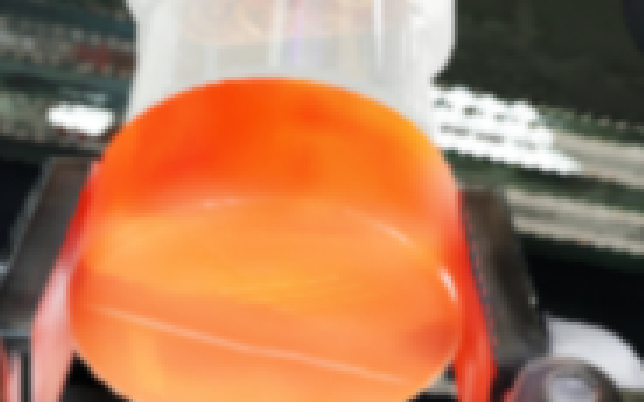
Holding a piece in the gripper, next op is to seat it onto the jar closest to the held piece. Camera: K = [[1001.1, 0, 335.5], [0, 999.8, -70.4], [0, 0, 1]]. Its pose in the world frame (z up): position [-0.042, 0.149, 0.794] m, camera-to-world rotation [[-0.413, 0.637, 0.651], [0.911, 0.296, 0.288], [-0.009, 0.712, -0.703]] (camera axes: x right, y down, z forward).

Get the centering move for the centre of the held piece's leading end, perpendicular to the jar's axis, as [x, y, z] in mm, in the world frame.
[-0.2, 0.2, 0.0]
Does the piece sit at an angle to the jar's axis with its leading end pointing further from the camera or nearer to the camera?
Further
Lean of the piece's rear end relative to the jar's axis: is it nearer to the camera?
Yes
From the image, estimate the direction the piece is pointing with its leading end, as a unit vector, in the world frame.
[0.16, 0.07, -0.98]
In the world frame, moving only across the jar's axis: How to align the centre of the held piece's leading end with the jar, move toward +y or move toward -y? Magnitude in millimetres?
0 mm
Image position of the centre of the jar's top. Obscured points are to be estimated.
(279, 161)
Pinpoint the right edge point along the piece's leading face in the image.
(455, 215)
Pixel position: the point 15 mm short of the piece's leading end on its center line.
(269, 290)
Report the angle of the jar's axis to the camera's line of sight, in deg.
58
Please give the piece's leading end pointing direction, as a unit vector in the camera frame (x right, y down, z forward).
[0.01, -0.58, 0.82]
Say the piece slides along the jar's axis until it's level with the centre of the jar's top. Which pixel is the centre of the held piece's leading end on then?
(278, 161)
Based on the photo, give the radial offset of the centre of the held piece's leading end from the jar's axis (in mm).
0
